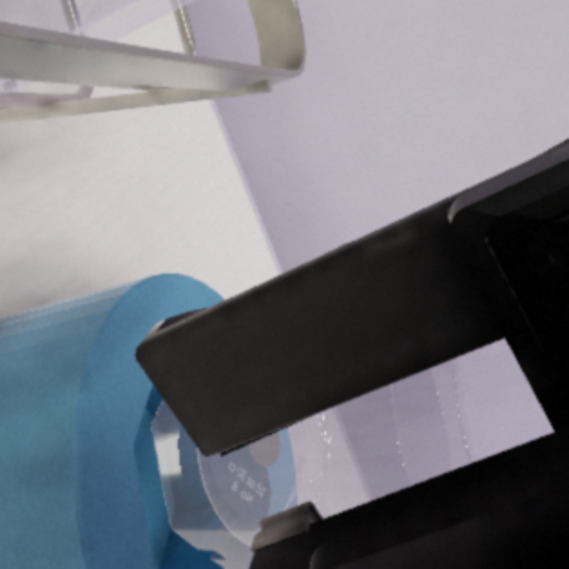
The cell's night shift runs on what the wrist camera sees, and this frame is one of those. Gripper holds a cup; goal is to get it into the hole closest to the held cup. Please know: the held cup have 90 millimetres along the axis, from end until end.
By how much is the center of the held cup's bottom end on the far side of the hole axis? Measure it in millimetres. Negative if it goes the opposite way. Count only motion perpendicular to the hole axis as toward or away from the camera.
-15.2
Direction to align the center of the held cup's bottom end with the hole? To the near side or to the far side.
Far side
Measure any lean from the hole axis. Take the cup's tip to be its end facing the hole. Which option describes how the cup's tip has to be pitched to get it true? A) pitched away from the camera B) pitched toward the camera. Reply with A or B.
B
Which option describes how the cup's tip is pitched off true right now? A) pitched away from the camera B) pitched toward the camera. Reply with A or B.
A
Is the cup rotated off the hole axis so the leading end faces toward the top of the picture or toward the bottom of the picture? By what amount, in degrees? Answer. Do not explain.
1° up
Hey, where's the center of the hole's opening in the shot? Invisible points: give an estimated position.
(212, 472)
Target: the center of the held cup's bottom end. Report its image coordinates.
(242, 446)
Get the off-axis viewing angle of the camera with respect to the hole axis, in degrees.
60
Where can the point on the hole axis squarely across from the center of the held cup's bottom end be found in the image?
(269, 461)
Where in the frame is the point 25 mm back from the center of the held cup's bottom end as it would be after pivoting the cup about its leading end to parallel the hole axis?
(325, 430)
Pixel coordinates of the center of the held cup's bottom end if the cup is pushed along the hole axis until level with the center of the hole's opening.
(182, 458)
